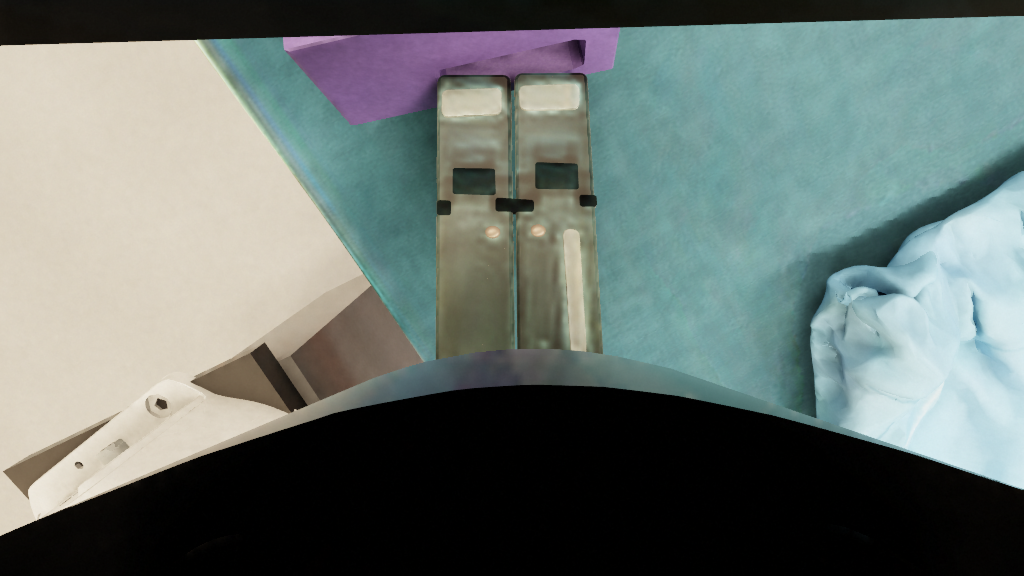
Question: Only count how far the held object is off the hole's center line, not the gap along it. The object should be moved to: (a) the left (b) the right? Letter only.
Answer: b
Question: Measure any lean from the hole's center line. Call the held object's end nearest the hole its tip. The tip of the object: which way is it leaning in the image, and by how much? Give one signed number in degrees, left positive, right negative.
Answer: -8.9°
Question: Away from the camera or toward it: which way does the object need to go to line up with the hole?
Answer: toward
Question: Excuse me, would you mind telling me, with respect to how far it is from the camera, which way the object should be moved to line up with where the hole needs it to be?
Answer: Nearer the camera
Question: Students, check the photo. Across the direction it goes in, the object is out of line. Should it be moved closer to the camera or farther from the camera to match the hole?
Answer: Closer
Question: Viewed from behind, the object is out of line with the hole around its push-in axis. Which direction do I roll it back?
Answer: Counterclockwise
